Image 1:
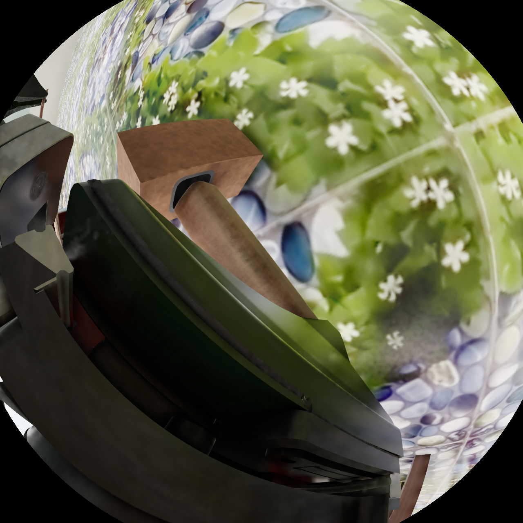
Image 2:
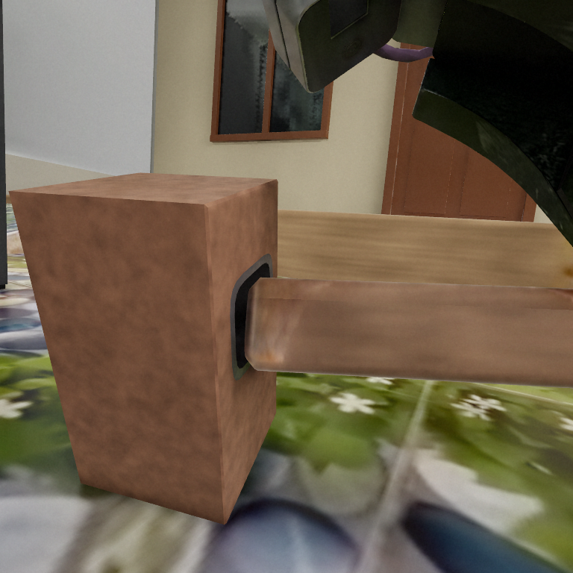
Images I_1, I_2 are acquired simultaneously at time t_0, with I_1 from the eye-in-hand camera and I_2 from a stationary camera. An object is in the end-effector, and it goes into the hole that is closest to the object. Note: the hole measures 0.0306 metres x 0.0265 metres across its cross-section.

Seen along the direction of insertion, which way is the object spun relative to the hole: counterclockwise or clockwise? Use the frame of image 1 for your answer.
It's spun clockwise.

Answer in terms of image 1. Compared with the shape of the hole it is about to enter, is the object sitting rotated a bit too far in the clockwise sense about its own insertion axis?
Yes

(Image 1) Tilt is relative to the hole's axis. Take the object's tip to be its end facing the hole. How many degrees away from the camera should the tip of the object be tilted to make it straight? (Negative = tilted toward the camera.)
-7°

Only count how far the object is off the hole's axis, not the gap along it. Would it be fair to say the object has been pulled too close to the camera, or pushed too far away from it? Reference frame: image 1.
pushed

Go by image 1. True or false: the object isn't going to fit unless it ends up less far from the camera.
True

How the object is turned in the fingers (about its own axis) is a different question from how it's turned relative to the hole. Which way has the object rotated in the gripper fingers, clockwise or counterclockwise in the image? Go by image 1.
Clockwise
